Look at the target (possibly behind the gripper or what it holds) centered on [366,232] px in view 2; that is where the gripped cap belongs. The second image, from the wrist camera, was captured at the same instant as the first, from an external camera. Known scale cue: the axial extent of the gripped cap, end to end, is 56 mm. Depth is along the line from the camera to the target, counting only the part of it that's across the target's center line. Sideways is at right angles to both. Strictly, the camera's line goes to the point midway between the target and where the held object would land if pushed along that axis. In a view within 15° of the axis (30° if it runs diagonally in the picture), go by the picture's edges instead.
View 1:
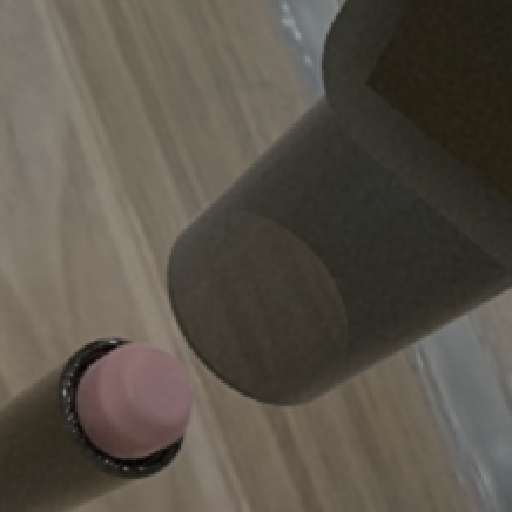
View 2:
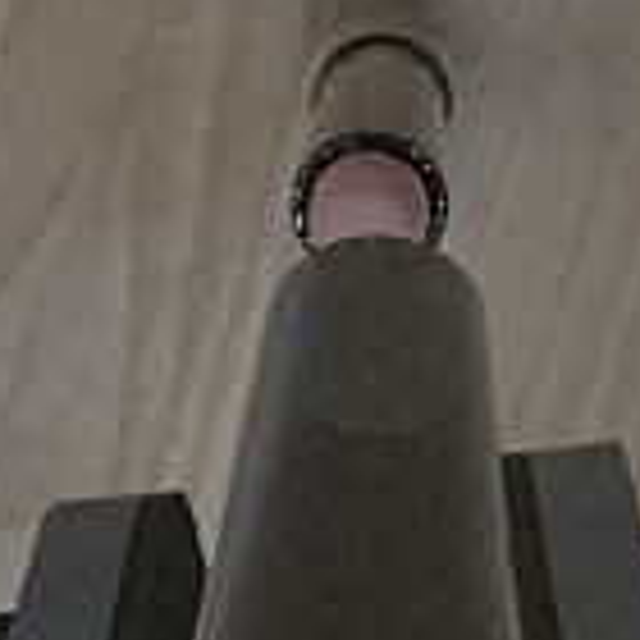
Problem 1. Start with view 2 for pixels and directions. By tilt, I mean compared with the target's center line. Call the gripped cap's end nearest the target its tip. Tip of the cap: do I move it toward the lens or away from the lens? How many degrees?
Away from the lens, 4°
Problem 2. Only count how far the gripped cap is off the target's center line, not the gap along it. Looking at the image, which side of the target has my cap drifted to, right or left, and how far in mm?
Right, 1.8 mm
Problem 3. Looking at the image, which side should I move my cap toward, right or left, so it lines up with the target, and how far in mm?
Left, 1.8 mm
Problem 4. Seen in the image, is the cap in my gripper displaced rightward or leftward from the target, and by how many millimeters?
Rightward, 1.8 mm
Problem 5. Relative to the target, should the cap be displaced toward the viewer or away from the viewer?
Toward the viewer
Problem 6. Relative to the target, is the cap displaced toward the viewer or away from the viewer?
Away from the viewer
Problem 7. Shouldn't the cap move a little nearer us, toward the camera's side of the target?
Yes
